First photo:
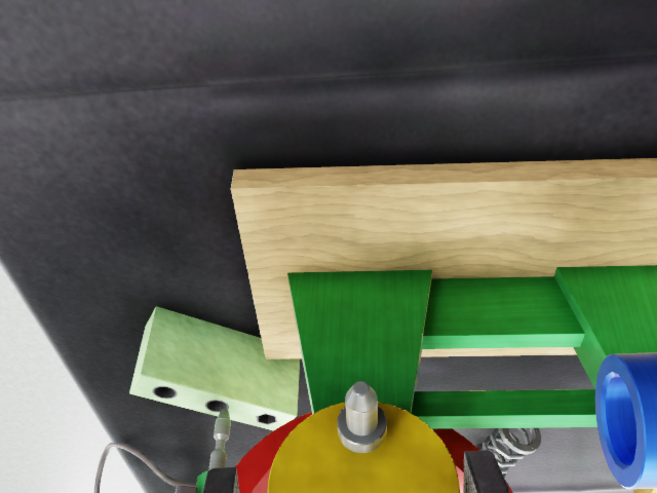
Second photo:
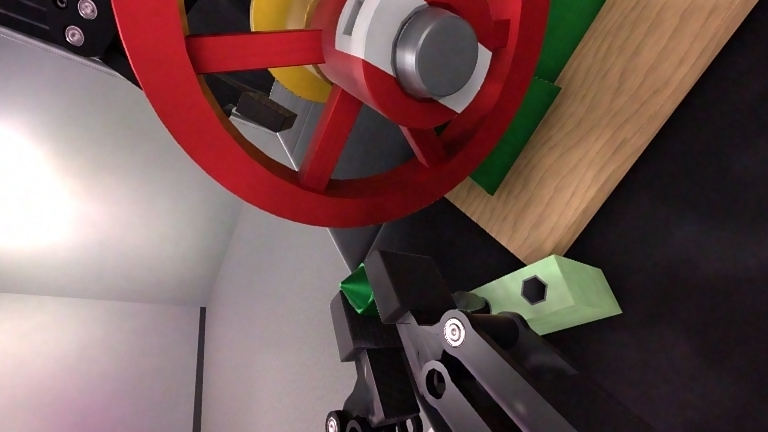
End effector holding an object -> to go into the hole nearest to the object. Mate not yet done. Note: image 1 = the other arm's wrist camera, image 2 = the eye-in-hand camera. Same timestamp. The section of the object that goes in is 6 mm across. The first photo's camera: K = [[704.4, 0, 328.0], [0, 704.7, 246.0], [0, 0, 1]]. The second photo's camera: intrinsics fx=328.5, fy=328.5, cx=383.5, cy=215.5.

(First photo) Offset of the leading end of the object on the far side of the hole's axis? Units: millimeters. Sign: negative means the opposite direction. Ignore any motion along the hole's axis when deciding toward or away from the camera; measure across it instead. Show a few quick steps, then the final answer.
The first photo: leading end at (224, 410), hole at (216, 406)
The second photo: leading end at (482, 302), hole at (480, 310)
Let g be the gap along the axis, d the offset away from the first photo's camera, and s the offset to the right in the first photo
s ≈ 3.3 mm
In the first photo it looks 1.2 mm out along the axis: 0.87 g + 0.49 d = 1.2
In the second photo it looks -0.5 mm out along the axis: 0.62 g - 0.49 d - 0.61 s = -0.5
Solving: g = 1.8 mm, d = -0.8 mm
Answer: -0.8
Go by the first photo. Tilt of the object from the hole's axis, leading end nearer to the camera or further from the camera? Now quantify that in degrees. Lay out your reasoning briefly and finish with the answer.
If it were straight, the object would be seen about 61° from end-on
It's seen about 61° from end-on
Its tail end leans 61 - 61 = 0°
Answer: 0°
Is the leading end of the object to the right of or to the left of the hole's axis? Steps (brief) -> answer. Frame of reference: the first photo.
Leading end at (224, 410), hole at (216, 406)
Gap along the axis ≈ 1.8 mm
Pushed straight in, it lands at (225, 406)
Its miss has a component of 8.2 px to the right
Scale that way ≈ 2.51 px/mm
Offset = 8.2 / 2.51 = 3.3 mm
Answer: Right
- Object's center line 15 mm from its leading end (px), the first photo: (220, 445)
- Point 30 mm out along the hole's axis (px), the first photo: (207, 477)
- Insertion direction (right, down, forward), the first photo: [0.02, -0.73, 0.68]
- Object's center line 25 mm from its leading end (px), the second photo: (430, 296)
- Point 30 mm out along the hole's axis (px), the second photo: (417, 303)
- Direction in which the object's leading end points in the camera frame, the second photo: [0.80, 0.23, 0.55]
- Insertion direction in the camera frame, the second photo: [0.81, 0.23, 0.54]
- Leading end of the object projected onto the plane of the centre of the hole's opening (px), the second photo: (485, 303)
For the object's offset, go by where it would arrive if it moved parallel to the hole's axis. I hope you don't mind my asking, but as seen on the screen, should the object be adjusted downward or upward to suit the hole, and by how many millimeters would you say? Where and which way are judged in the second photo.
Downward, 2.7 mm
